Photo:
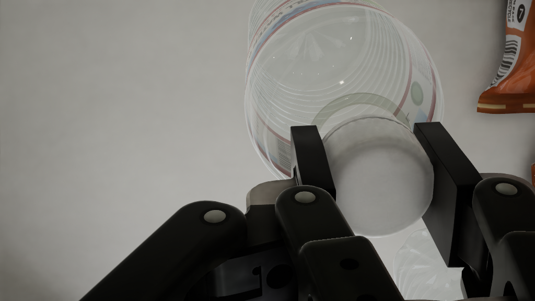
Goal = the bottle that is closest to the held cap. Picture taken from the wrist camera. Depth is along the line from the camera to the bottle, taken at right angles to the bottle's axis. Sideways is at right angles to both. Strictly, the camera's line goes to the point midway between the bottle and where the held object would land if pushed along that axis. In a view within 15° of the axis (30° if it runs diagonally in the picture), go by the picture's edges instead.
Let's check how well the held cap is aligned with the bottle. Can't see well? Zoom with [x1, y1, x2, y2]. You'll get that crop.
[250, 70, 460, 280]
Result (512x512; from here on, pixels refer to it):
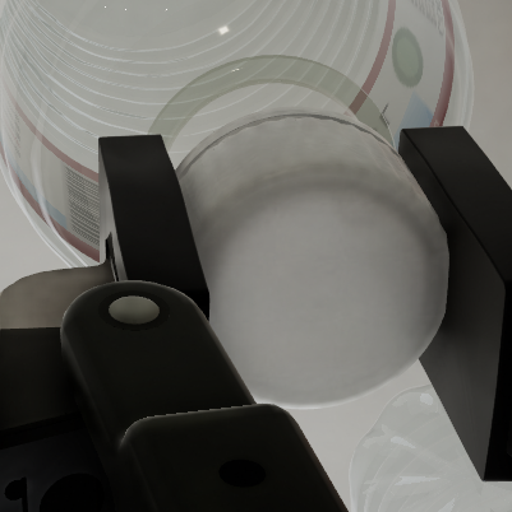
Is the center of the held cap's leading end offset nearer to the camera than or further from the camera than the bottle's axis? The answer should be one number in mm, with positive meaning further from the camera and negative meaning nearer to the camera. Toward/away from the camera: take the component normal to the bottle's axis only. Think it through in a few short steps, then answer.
Leading end at [287, 231], bottle at [268, 184]
Gap along the axis ≈ 9.3 mm
Pushed straight on, it lands at [273, 199]
Its miss has a component of 15.2 px further from the camera
Scale that way ≈ 8.14 px/mm
Offset = 15.2 / 8.14 = 1.9 mm
Answer: 1.9
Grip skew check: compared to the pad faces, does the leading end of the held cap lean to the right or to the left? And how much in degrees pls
Right, 1 degree
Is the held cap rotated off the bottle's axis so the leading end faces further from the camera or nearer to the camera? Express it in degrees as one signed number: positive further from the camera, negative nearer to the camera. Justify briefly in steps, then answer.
If it were straight, the held cap would be seen about 25° from end-on
It's seen about 26° from end-on
Its rear end leans 26 - 25 = 1° further from the camera, so its leading end points nearer to the camera
Answer: -1
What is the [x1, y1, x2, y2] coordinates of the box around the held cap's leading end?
[155, 106, 420, 347]
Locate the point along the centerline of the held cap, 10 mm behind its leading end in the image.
[304, 270]
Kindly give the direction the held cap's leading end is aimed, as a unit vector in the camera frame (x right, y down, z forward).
[-0.03, -0.38, 0.92]
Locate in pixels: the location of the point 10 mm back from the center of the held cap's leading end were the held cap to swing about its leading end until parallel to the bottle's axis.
[304, 269]
